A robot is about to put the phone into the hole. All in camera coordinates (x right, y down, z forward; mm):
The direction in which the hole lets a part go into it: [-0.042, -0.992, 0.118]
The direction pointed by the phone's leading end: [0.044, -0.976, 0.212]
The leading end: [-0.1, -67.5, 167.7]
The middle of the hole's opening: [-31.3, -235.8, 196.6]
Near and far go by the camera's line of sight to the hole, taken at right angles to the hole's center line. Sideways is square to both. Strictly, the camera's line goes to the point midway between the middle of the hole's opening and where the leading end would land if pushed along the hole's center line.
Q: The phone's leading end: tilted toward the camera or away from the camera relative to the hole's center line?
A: Away
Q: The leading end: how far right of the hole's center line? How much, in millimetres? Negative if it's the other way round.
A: 23.5
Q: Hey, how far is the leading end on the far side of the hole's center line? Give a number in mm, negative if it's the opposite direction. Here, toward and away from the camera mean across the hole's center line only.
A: -10.0
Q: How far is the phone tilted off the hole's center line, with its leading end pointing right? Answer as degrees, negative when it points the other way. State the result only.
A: 5.2
